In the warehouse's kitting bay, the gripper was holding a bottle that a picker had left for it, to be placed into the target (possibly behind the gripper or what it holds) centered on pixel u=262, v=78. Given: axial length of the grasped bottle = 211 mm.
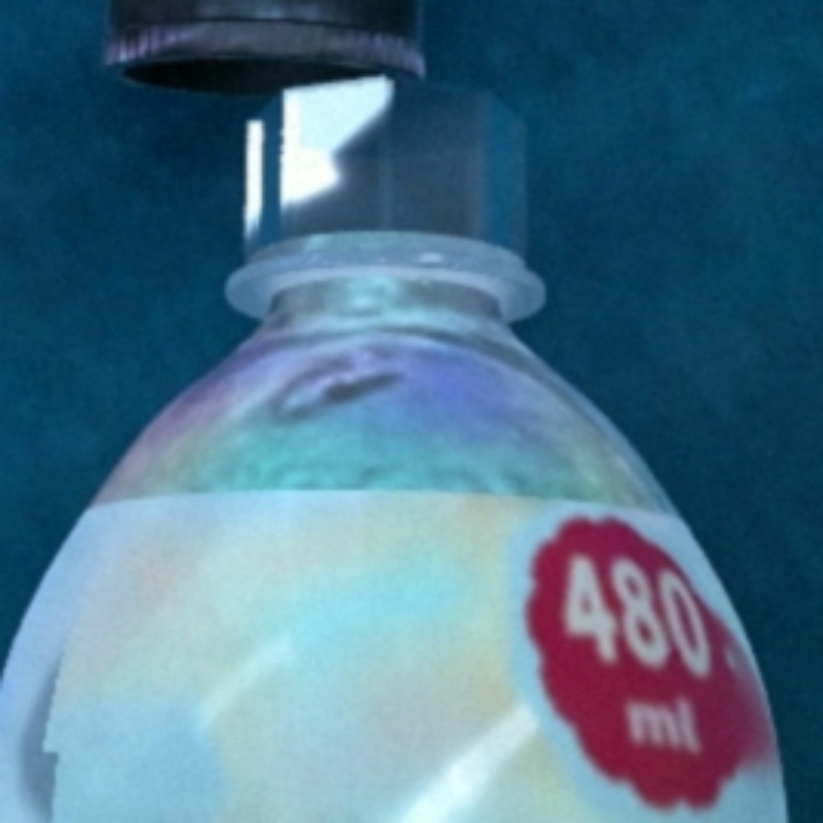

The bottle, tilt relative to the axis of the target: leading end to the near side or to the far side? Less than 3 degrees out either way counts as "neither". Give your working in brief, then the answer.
If it were straight, the bottle would be seen about 84° from end-on
It's seen about 72° from end-on
Its back end leans 84 - 72 = 12° to the near side, so its leading end points to the far side
Final answer: Far side
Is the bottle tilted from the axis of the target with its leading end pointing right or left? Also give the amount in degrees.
0 degrees
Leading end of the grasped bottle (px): (386, 122)
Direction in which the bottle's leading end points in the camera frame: [0.02, -0.97, 0.24]
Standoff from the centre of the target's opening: 4.6 mm
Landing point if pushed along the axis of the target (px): (388, 74)
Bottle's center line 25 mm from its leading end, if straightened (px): (379, 388)
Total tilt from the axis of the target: 12 degrees
